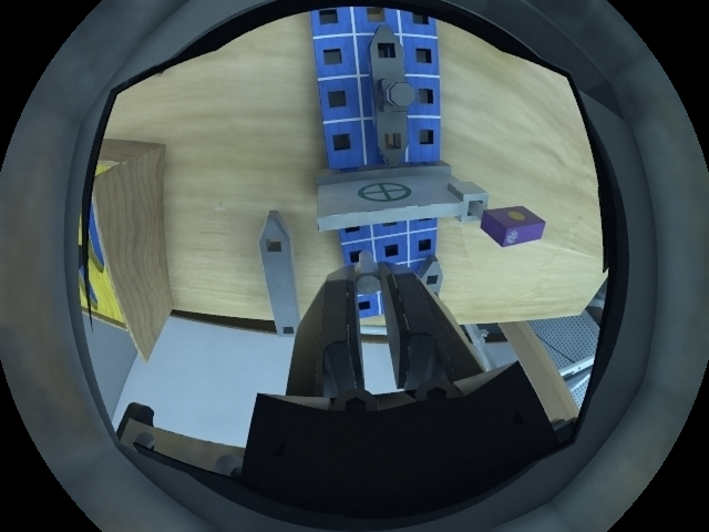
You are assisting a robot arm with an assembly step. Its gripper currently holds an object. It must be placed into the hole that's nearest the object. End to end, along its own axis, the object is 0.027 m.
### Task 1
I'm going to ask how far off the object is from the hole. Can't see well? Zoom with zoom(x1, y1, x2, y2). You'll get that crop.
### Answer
zoom(300, 190, 420, 310)
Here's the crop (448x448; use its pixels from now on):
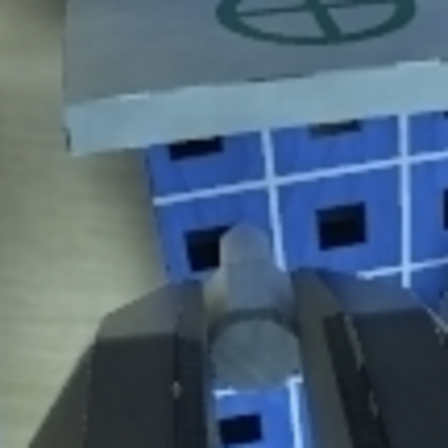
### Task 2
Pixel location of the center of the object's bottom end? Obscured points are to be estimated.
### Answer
(244, 236)
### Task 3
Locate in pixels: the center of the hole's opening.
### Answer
(193, 133)
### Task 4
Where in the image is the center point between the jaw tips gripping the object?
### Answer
(248, 292)
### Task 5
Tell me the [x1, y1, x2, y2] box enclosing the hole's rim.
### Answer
[164, 106, 222, 159]
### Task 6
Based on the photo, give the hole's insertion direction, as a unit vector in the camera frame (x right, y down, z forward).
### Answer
[-0.11, -0.59, 0.80]
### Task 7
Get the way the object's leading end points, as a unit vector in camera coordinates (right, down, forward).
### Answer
[-0.01, -0.51, 0.86]
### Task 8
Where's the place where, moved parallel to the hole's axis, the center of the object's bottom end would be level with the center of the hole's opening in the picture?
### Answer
(218, 140)
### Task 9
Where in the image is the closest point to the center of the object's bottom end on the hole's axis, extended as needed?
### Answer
(215, 229)
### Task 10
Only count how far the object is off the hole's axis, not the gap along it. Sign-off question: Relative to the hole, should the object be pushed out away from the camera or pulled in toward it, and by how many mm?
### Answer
In toward the camera, 2 mm
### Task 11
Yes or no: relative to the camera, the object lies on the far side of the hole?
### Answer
Yes
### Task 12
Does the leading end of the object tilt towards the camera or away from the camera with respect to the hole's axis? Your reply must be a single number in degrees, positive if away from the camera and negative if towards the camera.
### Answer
7
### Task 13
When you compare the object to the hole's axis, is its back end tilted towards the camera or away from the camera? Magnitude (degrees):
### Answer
7° towards
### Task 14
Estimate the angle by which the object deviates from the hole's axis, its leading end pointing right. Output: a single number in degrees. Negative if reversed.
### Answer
5
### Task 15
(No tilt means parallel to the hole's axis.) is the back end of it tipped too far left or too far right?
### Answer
left
